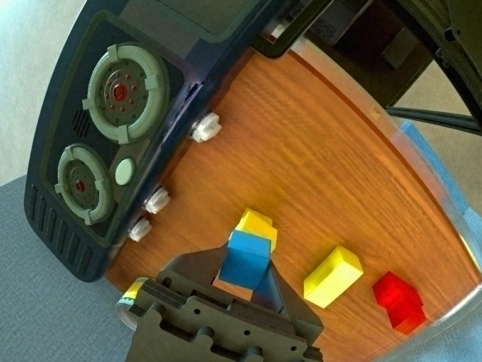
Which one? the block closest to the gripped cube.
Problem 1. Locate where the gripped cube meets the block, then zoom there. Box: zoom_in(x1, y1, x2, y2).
zoom_in(210, 200, 320, 310)
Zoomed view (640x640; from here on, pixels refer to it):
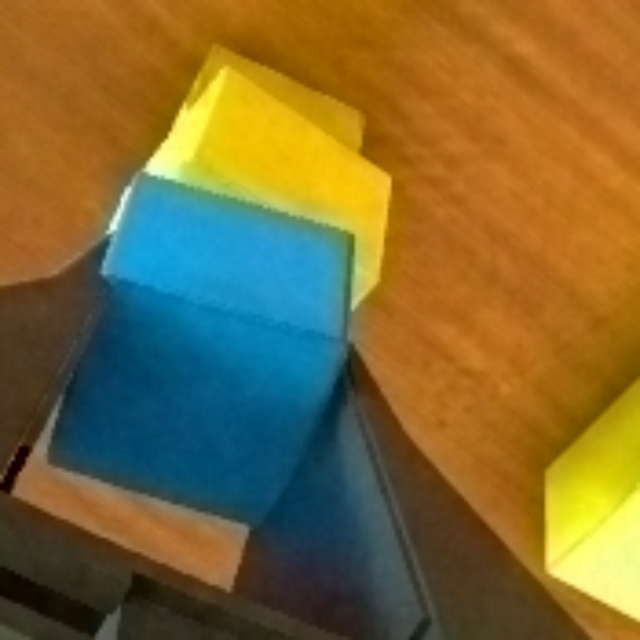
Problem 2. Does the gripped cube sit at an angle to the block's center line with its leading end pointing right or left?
Left
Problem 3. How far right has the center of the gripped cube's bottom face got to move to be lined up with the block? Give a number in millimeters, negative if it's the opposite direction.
0.9
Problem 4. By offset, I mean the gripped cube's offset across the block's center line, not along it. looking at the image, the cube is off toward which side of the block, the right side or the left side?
the left side
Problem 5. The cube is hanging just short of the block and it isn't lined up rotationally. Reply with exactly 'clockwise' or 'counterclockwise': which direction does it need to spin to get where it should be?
clockwise
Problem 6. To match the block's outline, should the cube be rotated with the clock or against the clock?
with
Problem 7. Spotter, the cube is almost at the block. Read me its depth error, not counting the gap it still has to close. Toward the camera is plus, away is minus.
+1.7 mm
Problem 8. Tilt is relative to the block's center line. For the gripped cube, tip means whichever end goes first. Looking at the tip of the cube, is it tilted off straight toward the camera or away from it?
Away
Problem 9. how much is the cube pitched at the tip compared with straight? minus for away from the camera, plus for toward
-6°
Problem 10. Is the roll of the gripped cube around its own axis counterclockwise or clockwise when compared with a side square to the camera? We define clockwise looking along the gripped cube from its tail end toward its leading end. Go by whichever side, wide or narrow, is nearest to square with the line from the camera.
Clockwise
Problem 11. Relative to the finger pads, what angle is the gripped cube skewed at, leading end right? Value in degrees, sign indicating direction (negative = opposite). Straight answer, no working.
0
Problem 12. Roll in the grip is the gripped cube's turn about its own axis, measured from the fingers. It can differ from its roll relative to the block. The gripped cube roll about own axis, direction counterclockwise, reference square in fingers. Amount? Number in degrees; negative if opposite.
10
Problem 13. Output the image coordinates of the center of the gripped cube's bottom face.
(217, 290)
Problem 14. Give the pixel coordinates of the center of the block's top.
(225, 290)
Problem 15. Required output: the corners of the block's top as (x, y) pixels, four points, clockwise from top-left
(189, 153), (382, 281), (257, 413), (75, 296)
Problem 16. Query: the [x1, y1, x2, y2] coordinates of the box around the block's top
[75, 153, 382, 413]
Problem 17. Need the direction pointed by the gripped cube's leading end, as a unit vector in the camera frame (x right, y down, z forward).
[0.14, -0.22, 0.97]
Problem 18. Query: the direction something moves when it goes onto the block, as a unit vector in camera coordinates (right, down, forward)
[0.20, -0.31, 0.93]
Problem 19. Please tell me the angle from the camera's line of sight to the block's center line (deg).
35
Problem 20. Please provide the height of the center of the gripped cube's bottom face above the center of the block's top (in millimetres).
2.9
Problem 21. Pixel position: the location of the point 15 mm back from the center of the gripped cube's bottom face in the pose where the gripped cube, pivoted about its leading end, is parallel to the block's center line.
(196, 356)
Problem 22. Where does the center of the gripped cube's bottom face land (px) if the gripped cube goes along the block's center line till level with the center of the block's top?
(221, 278)
